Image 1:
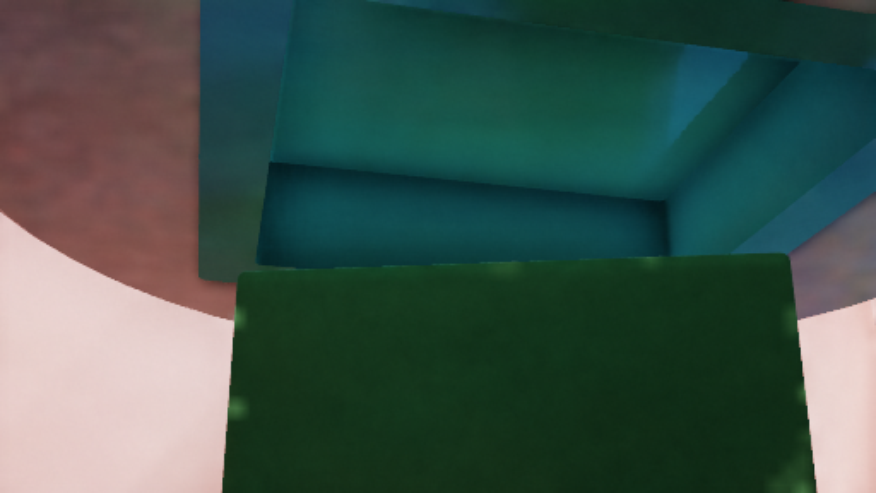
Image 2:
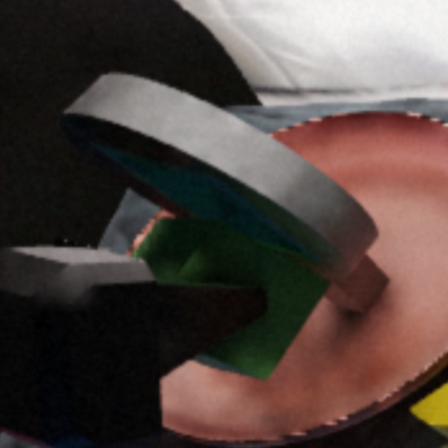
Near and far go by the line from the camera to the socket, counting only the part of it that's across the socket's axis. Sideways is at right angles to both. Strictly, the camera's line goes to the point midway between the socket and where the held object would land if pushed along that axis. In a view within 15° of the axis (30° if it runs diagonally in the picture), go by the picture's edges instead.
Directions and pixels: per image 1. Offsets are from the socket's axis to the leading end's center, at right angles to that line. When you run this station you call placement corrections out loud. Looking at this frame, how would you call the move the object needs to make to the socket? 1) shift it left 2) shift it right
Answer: 2
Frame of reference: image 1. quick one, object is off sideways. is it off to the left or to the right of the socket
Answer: to the left
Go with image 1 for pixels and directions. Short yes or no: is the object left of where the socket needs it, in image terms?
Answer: Yes
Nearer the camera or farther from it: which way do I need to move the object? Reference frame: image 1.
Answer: Nearer the camera.
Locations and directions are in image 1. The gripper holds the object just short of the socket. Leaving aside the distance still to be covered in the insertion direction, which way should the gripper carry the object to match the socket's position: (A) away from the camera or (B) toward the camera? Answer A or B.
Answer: B
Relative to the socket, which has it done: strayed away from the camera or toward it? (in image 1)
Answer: away
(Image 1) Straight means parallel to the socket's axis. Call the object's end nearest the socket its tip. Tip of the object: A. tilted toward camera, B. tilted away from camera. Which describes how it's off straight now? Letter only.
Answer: A
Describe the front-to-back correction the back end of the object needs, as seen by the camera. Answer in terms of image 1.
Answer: Leaning toward the camera
